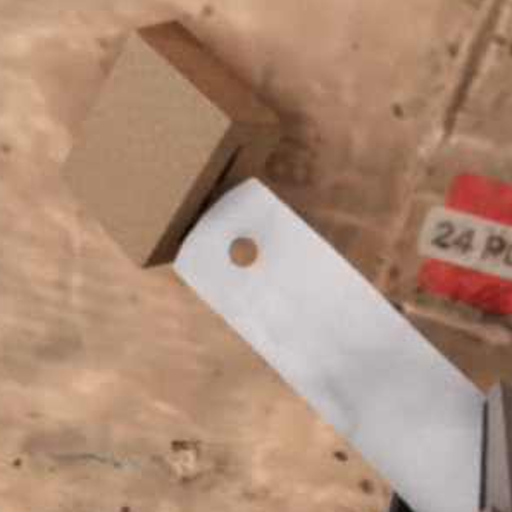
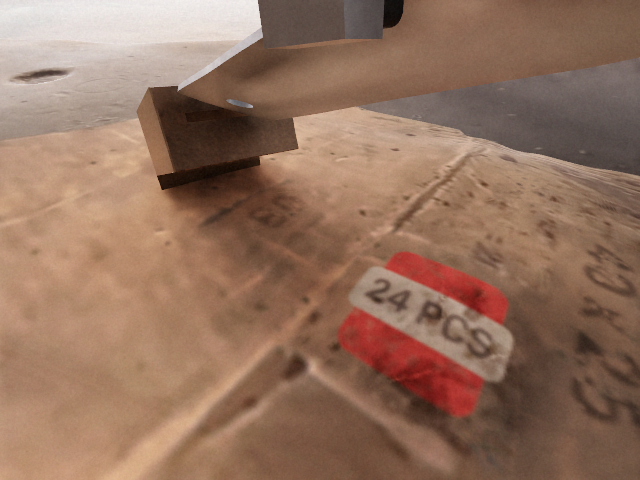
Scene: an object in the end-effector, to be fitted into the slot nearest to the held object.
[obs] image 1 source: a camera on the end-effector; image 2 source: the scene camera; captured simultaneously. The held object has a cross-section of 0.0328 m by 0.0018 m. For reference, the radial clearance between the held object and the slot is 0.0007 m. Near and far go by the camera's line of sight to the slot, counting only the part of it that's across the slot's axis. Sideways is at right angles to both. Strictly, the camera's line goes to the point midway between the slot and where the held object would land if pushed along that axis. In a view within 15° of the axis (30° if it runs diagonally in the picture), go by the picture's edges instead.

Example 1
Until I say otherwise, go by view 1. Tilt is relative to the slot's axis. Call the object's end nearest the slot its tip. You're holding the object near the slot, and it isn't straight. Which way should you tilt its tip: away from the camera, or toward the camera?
away
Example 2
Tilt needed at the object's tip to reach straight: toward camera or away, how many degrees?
Away, 5°
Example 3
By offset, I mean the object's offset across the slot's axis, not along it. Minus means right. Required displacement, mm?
-3.9 mm
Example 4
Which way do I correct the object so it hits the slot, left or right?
right
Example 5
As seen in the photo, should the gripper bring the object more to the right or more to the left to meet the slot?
It should bring it more to the right.
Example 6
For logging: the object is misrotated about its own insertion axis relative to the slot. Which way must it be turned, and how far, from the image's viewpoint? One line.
counterclockwise 21 degrees
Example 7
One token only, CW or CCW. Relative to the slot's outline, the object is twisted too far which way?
CW
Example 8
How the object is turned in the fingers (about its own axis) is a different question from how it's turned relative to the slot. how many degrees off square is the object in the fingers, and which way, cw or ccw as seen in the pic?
22° cw
